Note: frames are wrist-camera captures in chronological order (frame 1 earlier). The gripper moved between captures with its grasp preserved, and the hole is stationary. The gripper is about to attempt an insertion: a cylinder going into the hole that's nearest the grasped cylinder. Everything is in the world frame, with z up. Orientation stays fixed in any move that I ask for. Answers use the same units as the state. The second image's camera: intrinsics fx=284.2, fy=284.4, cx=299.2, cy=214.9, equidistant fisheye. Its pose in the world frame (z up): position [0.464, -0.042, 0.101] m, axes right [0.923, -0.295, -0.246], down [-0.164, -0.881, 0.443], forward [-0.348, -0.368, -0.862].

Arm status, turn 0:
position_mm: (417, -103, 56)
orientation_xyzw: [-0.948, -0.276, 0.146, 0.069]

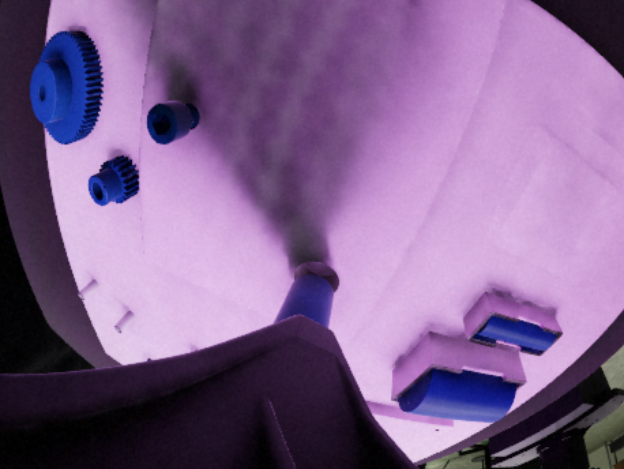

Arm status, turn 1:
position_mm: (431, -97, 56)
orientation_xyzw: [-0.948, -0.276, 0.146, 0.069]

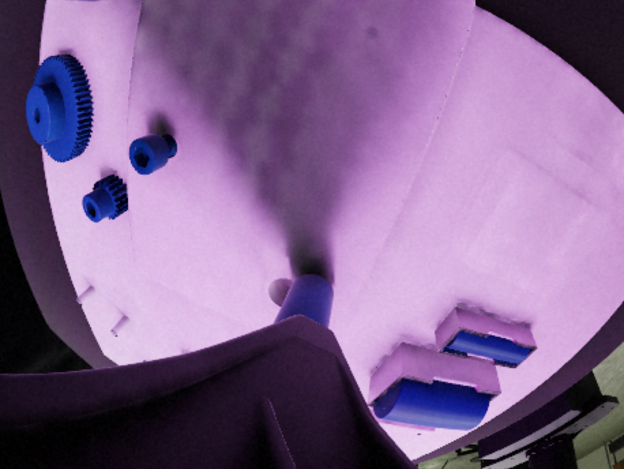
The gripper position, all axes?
(431, -97, 56)

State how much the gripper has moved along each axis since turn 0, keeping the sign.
(14, 6, 0)

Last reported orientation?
[-0.948, -0.276, 0.146, 0.069]
